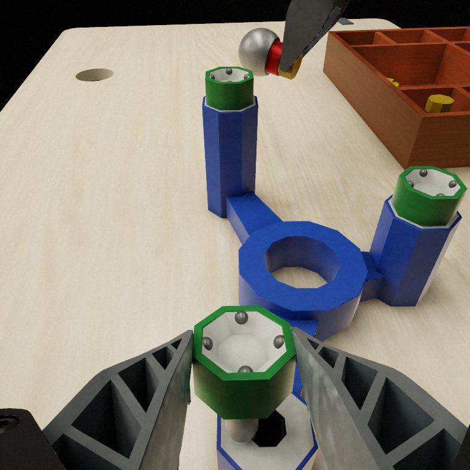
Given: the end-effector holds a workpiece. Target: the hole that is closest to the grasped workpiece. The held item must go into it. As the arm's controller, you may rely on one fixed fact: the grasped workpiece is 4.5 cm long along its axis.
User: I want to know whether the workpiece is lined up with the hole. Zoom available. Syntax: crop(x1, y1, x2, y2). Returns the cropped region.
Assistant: crop(170, 310, 330, 470)
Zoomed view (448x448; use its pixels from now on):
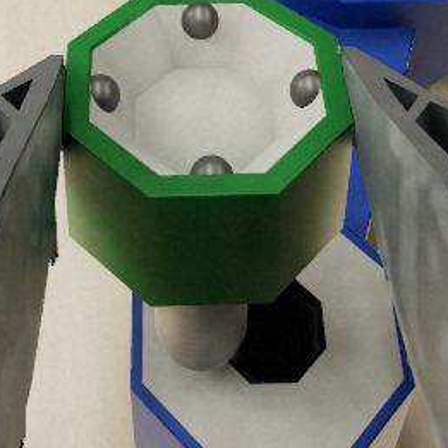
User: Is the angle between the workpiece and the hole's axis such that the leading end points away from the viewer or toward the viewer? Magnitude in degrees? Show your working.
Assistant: If it were straight, the workpiece would be seen about 23° from end-on
It's seen about 33° from end-on
Its tail end leans 33 - 23 = 10° away from the viewer, so its leading end points toward the viewer
=> toward, 10 deg
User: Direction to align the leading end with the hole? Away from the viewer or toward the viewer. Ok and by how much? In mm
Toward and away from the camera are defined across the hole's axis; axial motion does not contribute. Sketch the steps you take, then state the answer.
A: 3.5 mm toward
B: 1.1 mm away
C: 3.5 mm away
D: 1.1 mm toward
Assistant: Leading end at (200, 336), hole at (269, 325)
Gap along the axis ≈ 3.0 mm
Pushed straight in, it lands at (200, 346)
Its miss has a component of 27.7 px toward the viewer
Scale that way ≈ 7.9 px/mm
Offset = 27.7 / 7.9 = 3.5 mm
=> C
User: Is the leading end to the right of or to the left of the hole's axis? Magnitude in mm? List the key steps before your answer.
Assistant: Leading end at (200, 336), hole at (269, 325)
Gap along the axis ≈ 3.0 mm
Pushed straight in, it lands at (200, 346)
Its miss has a component of 67.2 px to the left
Scale that way ≈ 7.74 px/mm
Offset = 67.2 / 7.74 = 8.7 mm
=> left, 8.7 mm
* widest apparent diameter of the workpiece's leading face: 83 px
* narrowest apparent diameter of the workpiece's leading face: 77 px
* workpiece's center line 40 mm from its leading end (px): (204, 112)
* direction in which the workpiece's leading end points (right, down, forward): [0.00, 0.86, 0.51]
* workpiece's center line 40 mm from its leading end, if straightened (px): (204, 169)
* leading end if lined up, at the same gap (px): (270, 315)
